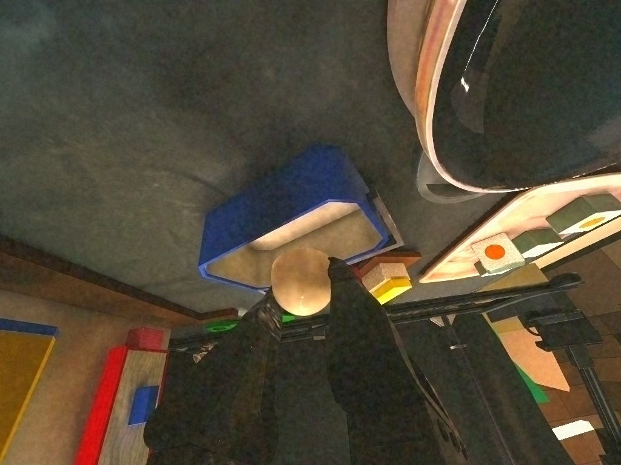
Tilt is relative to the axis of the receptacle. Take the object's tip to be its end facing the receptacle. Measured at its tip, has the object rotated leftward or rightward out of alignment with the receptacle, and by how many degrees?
Rightward, 5°
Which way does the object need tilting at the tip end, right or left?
Left
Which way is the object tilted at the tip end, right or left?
Right
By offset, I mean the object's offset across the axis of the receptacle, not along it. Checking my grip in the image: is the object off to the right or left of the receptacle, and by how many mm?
Right, 6 mm
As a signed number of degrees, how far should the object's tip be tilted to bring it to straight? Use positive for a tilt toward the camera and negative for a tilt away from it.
+17°
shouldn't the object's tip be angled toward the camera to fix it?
yes
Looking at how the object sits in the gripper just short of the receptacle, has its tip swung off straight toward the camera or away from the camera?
Its tip has swung 17° away from the camera.
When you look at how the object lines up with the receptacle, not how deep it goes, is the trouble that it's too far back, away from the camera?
No
